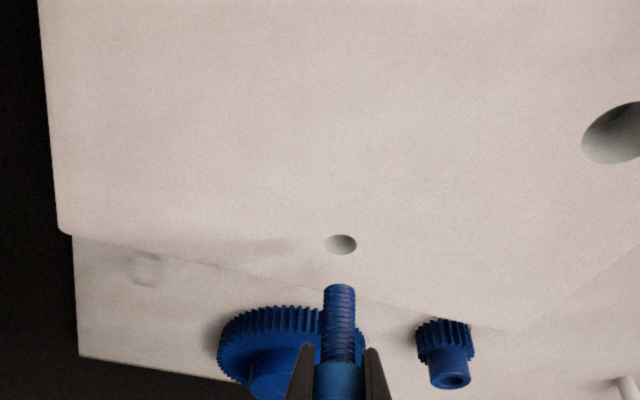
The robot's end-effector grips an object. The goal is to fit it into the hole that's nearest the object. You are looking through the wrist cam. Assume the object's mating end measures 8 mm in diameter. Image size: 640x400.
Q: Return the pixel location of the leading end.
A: [339, 291]
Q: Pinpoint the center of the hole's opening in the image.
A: [340, 245]
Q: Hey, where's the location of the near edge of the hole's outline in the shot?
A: [340, 234]
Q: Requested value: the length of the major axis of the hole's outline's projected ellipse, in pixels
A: 32
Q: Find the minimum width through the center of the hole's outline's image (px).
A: 21
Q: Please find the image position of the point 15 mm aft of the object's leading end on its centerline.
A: [338, 349]
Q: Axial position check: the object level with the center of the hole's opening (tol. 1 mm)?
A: no
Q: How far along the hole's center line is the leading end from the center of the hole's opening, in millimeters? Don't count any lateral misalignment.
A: 16 mm
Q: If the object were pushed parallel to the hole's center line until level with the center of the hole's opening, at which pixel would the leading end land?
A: [340, 241]
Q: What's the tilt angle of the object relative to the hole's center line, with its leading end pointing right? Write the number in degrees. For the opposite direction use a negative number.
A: 1
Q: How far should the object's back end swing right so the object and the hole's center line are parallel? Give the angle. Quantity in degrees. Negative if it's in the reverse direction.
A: 1
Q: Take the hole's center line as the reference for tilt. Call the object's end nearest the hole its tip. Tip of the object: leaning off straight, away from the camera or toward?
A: Toward
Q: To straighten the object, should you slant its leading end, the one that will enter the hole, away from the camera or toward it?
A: away
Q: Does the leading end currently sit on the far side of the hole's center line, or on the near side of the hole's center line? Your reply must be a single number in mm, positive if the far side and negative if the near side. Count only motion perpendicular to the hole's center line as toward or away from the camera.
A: -2
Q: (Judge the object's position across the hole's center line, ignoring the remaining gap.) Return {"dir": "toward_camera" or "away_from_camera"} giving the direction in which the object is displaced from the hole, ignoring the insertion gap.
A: {"dir": "toward_camera"}
